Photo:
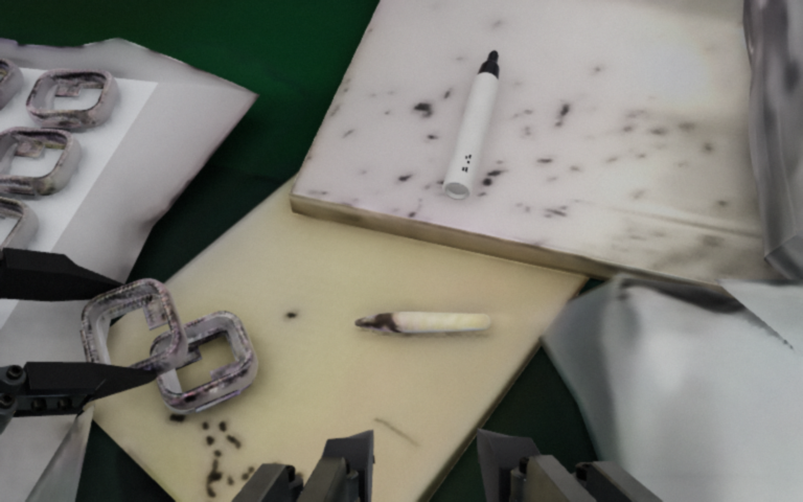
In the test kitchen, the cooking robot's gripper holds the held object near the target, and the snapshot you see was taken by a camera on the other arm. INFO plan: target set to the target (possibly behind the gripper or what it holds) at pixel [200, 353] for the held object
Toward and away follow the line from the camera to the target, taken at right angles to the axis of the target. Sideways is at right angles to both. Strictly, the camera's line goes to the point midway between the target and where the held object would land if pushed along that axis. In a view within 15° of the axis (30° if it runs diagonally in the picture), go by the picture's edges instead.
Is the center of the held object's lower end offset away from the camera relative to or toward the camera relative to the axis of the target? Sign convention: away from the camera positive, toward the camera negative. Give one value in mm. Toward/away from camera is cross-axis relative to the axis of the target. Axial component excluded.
16.5
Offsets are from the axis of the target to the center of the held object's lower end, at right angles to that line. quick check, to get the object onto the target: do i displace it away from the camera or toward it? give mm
toward the camera, 16.5 mm
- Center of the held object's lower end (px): [138, 336]
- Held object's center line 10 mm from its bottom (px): [130, 327]
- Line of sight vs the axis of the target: 31°
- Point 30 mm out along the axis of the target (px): [185, 324]
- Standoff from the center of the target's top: 16.6 mm
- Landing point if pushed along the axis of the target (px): [148, 352]
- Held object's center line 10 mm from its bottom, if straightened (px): [131, 327]
